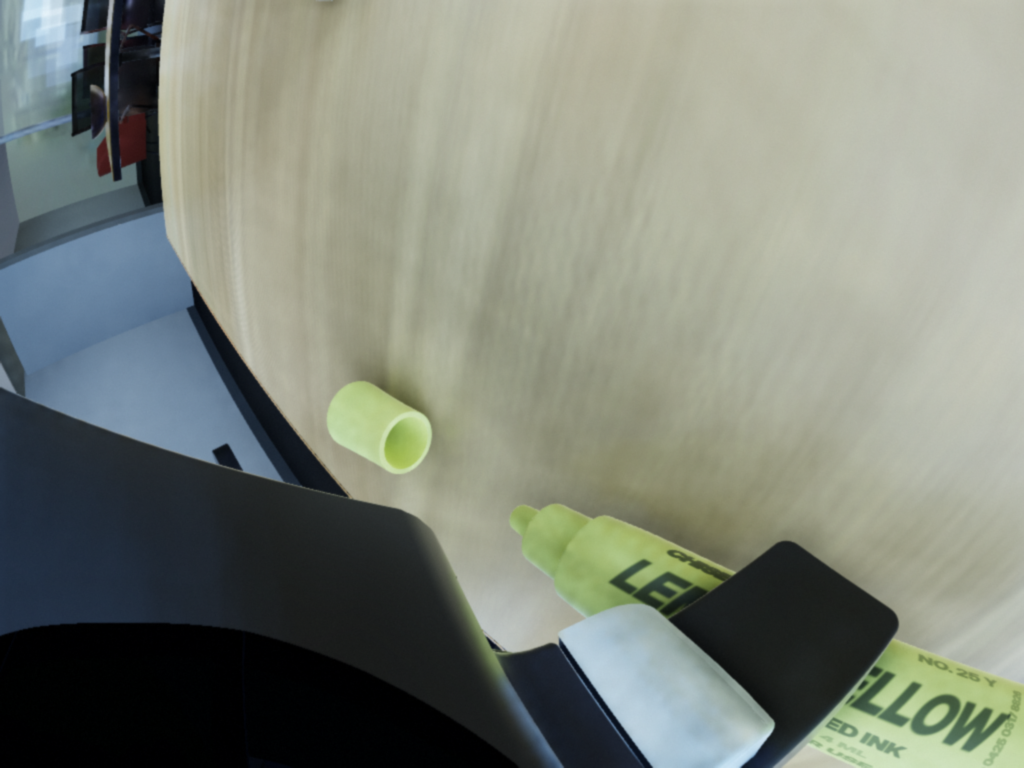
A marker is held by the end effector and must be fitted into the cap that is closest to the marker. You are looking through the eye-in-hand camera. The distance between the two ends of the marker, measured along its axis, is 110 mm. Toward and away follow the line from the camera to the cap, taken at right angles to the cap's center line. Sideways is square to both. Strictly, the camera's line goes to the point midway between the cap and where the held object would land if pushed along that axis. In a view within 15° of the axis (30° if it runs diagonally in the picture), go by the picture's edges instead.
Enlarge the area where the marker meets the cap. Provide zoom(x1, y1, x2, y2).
zoom(340, 360, 660, 680)
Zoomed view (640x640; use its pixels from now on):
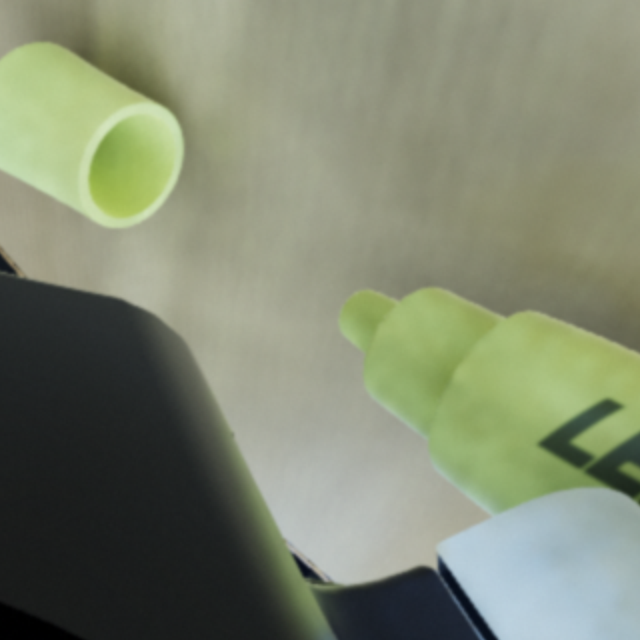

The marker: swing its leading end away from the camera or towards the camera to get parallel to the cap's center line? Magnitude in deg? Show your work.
If it were straight, the marker would be seen about 61° from end-on
It's seen about 52° from end-on
Its back end leans 61 - 52 = 9° towards the camera, so its leading end points away from the camera
So: 9 degrees towards

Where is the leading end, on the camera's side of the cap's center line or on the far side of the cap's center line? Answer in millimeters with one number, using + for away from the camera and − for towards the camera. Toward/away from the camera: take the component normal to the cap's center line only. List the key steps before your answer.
Leading end at (344, 304), cap at (133, 166)
Gap along the axis ≈ 32.3 mm
Pushed straight in, it lands at (135, 188)
Its miss has a component of 12.3 px away from the camera
Scale that way ≈ 5.91 px/mm
Offset = 12.3 / 5.91 = 2.1 mm
So: 2.1
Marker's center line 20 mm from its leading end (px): (501, 400)
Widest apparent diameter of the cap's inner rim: 110 px
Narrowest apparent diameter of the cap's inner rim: 78 px
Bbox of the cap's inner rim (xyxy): [89, 113, 175, 217]
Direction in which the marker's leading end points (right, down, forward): [-0.66, -0.23, 0.71]
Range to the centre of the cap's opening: 10.6 cm
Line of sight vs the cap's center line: 45 degrees
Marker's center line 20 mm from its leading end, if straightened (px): (521, 392)
